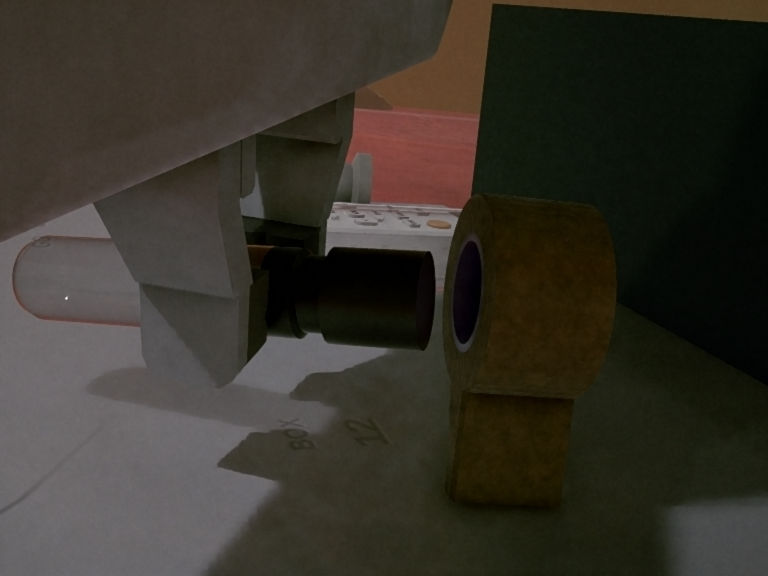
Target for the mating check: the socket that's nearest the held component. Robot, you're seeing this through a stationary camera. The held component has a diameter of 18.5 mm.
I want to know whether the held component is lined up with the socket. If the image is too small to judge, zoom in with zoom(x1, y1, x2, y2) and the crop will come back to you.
zoom(260, 170, 600, 510)
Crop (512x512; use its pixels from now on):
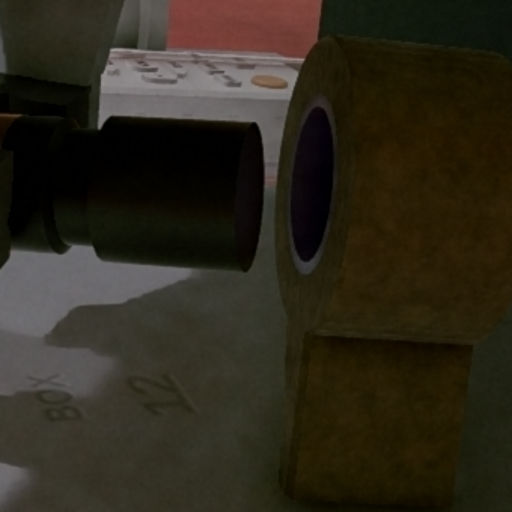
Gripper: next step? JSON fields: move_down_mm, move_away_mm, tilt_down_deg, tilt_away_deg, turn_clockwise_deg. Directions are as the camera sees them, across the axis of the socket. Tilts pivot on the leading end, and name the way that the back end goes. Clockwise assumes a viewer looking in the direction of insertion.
{"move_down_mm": -2.2, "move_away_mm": 0.4, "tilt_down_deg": -1, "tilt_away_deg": -23, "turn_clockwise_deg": 0}
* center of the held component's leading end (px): [250, 197]
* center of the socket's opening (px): [310, 184]
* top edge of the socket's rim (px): [317, 105]
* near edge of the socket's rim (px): [332, 185]
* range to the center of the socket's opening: 15.6 cm
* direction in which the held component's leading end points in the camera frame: [0.97, 0.06, -0.24]
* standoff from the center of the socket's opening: 7.6 mm
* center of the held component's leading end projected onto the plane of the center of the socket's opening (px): [310, 202]
